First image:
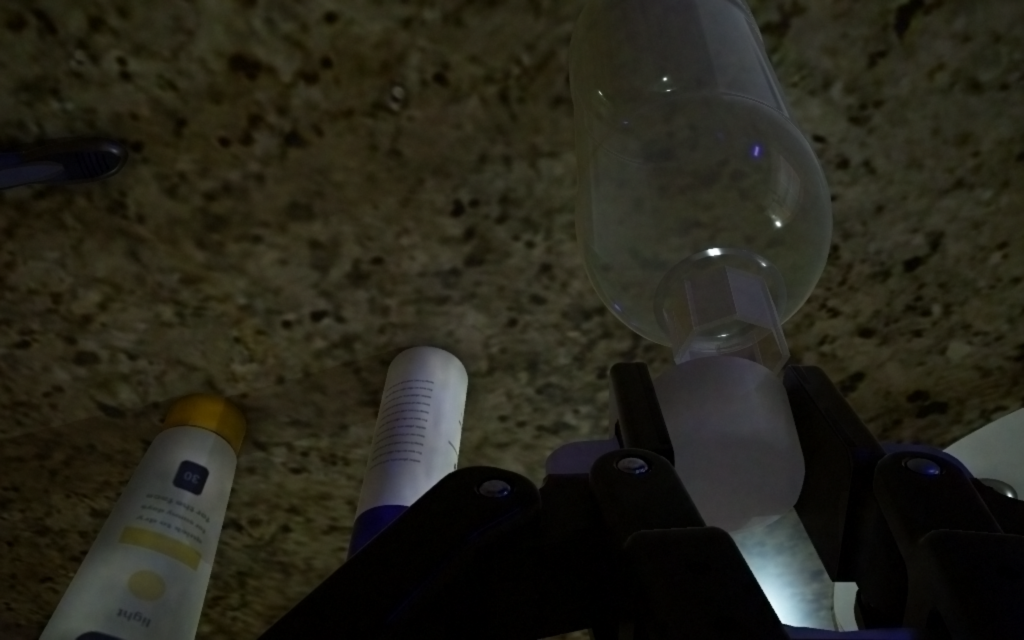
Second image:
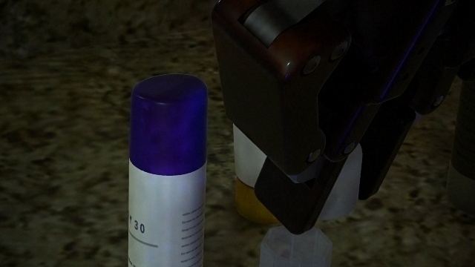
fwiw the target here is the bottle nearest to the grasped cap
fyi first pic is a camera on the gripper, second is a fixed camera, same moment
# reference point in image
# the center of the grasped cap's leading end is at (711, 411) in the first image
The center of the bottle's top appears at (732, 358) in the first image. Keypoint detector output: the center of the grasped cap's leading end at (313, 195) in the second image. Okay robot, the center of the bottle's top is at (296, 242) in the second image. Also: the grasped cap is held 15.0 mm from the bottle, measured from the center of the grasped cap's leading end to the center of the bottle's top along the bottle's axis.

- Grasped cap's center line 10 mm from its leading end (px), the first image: (719, 450)
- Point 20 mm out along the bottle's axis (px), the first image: (749, 431)
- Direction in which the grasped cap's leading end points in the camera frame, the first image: [0.04, -0.62, 0.78]
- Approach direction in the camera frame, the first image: [0.03, -0.63, 0.77]
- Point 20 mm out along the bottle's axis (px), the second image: (301, 189)
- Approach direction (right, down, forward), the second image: [-0.05, 0.86, 0.50]
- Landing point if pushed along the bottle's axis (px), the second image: (309, 235)
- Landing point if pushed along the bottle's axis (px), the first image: (701, 357)

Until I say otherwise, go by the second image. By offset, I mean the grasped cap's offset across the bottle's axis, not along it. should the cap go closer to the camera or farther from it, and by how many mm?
closer to the camera, 4.8 mm

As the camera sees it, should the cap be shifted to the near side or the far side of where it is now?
the near side

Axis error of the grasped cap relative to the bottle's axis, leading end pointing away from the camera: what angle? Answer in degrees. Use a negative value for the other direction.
0

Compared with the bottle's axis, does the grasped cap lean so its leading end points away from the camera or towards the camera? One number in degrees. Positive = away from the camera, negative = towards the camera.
0

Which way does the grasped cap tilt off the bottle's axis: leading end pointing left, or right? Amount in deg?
1° left

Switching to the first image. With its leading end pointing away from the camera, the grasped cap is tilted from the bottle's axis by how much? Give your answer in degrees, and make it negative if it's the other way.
1

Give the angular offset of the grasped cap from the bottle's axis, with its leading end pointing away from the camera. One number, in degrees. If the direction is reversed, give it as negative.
1
